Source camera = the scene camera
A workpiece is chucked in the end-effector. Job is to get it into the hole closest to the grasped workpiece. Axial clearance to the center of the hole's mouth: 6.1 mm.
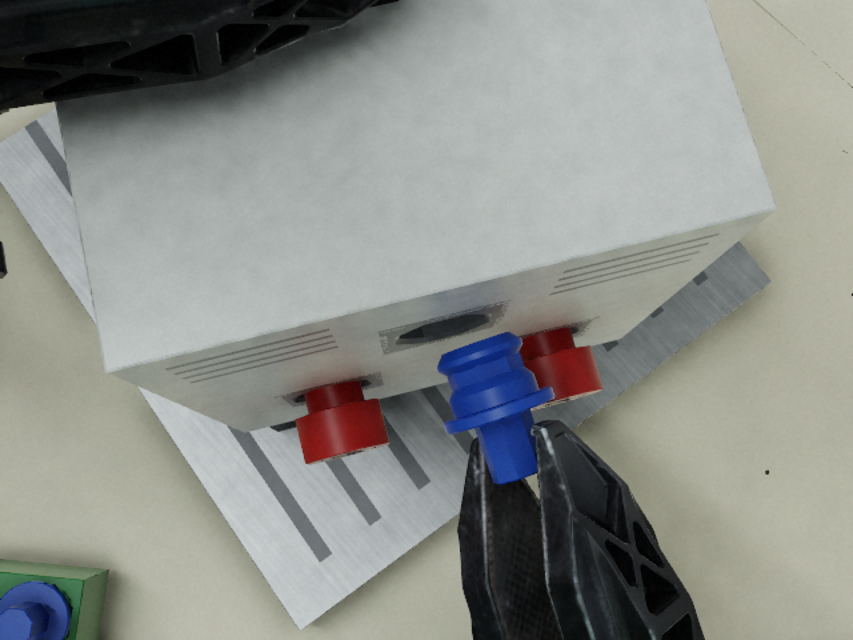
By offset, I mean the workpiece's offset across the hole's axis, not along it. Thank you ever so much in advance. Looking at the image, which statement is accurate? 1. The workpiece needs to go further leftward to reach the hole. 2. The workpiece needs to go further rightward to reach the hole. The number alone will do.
1

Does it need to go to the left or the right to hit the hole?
left

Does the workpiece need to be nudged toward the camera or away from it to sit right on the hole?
Away from it

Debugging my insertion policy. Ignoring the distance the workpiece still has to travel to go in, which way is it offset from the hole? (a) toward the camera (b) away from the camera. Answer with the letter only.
a

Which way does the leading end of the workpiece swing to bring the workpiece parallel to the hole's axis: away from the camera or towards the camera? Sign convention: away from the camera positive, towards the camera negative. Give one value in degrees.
7.0

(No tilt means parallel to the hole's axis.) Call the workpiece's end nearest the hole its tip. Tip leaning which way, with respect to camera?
Toward the camera.

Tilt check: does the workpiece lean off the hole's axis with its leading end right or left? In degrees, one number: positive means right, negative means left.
-4.5

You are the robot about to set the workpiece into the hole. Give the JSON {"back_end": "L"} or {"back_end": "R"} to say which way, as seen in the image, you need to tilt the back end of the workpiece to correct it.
{"back_end": "L"}

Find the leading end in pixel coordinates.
(475, 343)

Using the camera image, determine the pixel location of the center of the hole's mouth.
(442, 328)

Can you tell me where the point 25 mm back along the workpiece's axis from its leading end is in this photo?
(516, 461)

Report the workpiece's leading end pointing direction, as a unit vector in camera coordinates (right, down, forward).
[-0.33, -0.94, 0.07]

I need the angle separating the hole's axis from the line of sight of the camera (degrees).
79.8°

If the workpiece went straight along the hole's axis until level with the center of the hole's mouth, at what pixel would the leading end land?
(467, 314)

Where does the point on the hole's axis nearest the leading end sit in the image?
(449, 355)

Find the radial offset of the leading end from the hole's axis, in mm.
9.7 mm
